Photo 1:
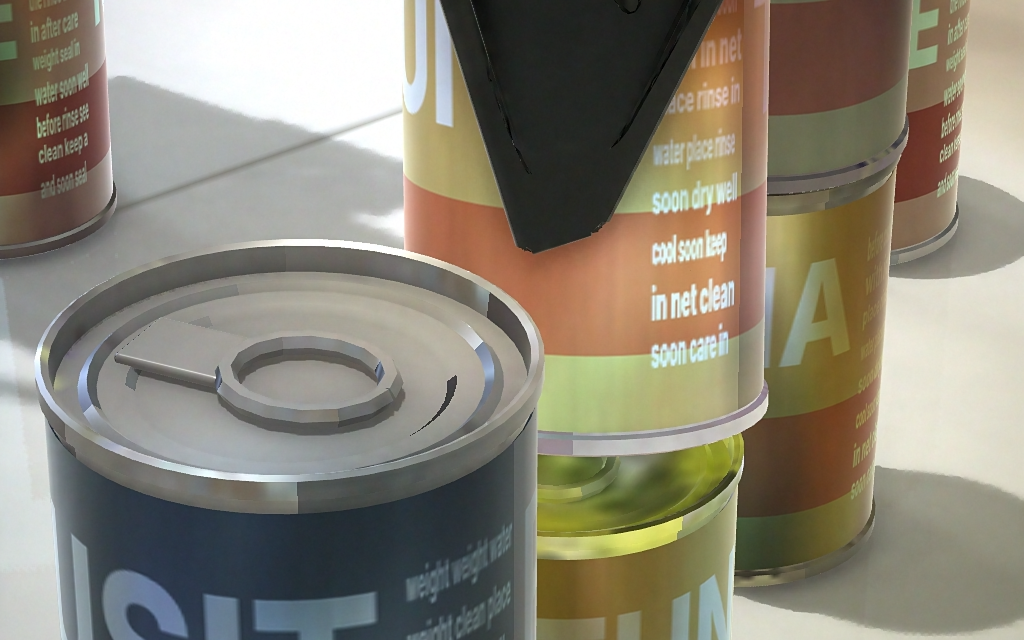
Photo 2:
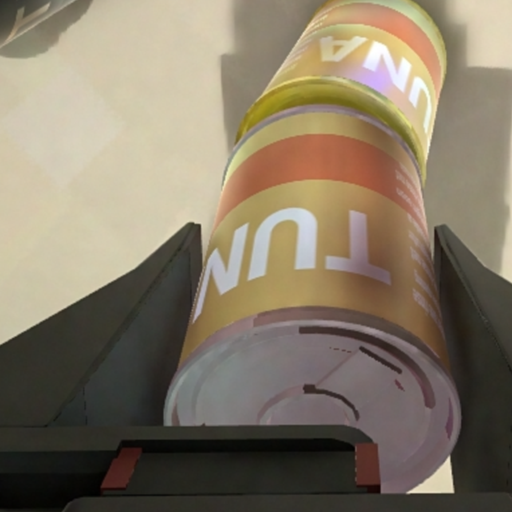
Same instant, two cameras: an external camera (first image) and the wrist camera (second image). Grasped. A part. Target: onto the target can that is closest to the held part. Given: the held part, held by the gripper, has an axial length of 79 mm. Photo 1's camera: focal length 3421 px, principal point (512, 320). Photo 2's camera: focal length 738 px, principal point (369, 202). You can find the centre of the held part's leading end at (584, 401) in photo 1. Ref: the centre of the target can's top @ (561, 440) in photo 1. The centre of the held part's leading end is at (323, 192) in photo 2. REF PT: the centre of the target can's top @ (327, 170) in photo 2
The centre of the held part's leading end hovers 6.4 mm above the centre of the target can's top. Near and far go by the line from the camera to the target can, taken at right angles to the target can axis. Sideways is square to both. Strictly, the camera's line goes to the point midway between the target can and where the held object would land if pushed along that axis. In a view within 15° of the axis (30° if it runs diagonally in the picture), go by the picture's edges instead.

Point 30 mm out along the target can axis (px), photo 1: (565, 258)
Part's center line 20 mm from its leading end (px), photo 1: (586, 269)
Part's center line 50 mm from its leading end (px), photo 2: (318, 322)
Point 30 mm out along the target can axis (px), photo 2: (300, 232)
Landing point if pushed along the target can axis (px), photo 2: (328, 180)
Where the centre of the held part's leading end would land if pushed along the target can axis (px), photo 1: (583, 439)
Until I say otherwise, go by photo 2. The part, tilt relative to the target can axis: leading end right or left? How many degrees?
Left, 11 degrees
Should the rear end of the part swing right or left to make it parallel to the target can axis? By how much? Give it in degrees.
Left, 11 degrees
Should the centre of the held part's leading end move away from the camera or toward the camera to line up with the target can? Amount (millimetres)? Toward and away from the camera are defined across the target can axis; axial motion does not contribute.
Toward, 3.0 mm
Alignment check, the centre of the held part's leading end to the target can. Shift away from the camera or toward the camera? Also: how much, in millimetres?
Toward, 3.0 mm
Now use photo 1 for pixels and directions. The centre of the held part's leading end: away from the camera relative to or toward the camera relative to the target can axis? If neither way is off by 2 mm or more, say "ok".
ok
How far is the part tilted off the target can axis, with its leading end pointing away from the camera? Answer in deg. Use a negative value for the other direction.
-12
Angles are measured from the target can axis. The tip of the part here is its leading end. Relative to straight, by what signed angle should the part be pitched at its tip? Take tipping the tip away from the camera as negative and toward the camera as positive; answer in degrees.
-12°
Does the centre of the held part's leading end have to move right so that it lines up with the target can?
No
